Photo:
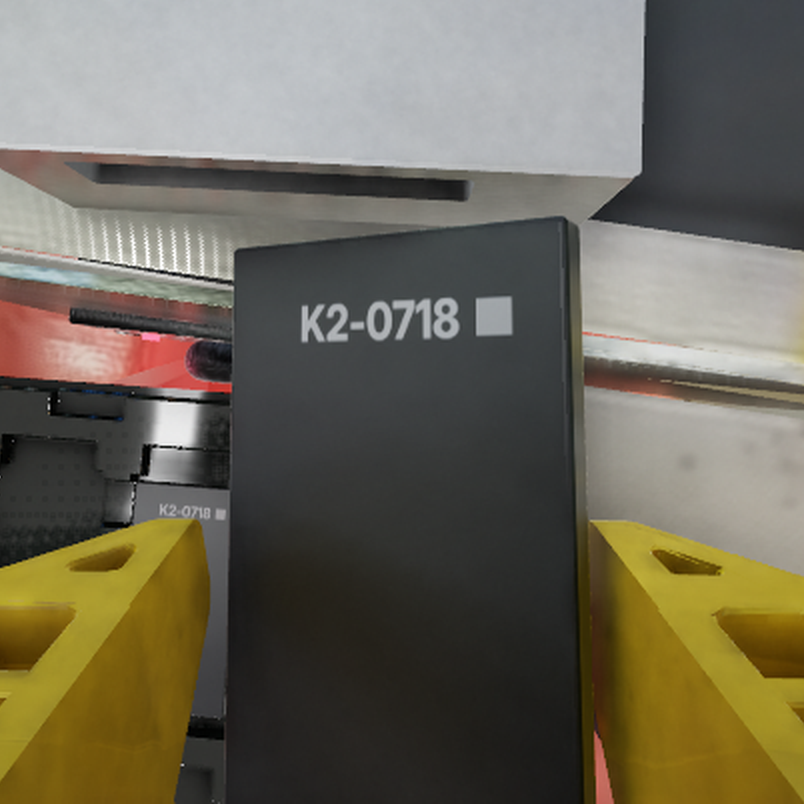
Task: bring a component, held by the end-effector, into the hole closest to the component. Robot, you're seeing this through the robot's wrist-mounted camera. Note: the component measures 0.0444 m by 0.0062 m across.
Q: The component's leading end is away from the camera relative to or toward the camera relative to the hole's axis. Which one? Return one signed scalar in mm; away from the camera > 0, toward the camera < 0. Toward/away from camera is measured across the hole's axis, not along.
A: -1
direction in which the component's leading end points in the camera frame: [0.00, -0.99, 0.11]

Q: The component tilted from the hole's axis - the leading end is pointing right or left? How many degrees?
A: 3° left
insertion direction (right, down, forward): [0.06, -0.99, 0.11]
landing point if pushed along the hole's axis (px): (394, 189)

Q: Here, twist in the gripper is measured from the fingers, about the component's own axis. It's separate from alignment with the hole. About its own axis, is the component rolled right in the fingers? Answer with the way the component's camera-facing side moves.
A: no
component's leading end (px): (391, 236)
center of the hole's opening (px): (272, 182)

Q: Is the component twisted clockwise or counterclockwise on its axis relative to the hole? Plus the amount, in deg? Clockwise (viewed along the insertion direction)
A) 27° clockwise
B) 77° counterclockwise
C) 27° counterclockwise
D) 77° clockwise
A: C
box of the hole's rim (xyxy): [59, 161, 475, 201]
